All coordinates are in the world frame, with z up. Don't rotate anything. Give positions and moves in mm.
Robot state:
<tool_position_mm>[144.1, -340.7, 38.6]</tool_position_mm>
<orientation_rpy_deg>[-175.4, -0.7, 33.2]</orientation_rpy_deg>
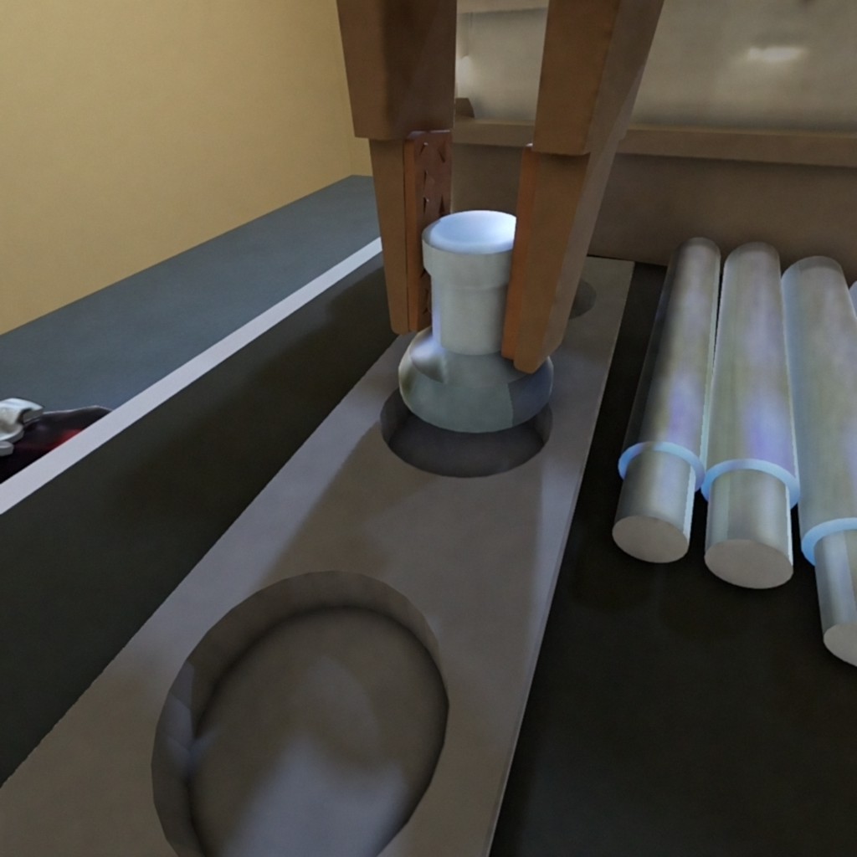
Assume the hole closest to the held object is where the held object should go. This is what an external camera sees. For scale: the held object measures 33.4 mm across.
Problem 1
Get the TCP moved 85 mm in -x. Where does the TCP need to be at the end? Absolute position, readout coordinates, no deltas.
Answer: [59.1, -340.7, 38.6]

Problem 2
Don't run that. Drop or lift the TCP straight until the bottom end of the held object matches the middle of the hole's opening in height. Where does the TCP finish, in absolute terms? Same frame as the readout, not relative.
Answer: [144.1, -340.7, 37.7]

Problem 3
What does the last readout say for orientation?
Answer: [-175.4, -0.7, 33.2]
